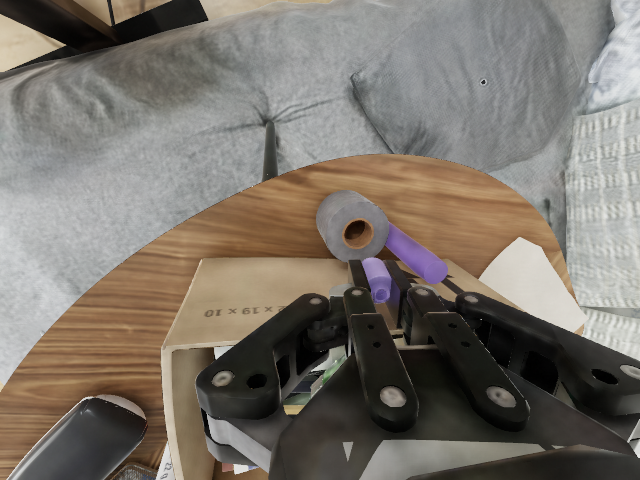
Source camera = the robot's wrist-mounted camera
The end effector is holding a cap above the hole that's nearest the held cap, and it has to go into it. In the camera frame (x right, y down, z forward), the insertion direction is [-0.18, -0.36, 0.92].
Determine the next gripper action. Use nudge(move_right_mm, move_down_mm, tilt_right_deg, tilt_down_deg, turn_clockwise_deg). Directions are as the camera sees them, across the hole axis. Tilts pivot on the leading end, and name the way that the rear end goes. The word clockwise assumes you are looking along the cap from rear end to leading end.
nudge(6.1, -4.8, 9, -5, 0)
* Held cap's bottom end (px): (371, 268)
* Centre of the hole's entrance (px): (358, 233)
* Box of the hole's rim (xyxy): [344, 220, 371, 247]
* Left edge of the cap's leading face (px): (357, 268)
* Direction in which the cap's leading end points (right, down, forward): [-0.02, -0.44, 0.90]
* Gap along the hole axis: 45.6 mm
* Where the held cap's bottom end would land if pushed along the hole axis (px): (349, 240)
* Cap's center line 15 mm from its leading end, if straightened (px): (381, 281)
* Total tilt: 11°
